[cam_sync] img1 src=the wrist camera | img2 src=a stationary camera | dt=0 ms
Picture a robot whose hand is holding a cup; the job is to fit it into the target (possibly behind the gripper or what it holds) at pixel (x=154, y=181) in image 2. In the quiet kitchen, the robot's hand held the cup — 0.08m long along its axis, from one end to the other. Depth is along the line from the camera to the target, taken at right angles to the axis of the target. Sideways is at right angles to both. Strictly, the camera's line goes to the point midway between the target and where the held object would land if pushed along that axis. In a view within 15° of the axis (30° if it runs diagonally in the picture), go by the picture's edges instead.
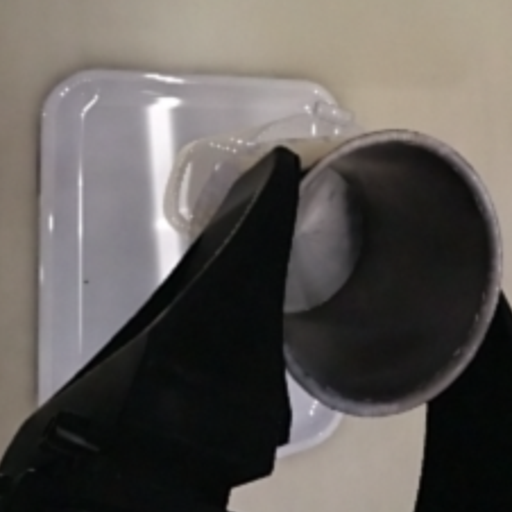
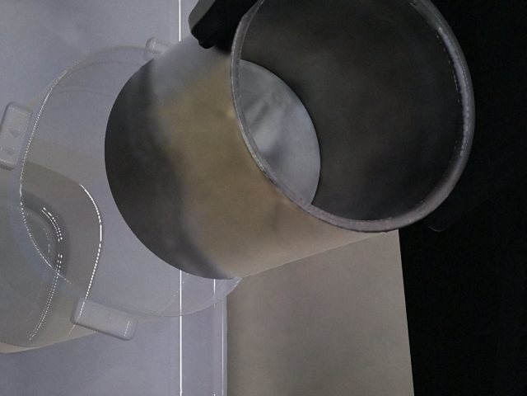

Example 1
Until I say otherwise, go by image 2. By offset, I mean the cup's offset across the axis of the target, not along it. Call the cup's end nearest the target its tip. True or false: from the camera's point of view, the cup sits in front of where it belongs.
False
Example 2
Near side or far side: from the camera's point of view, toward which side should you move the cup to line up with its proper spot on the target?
Near side
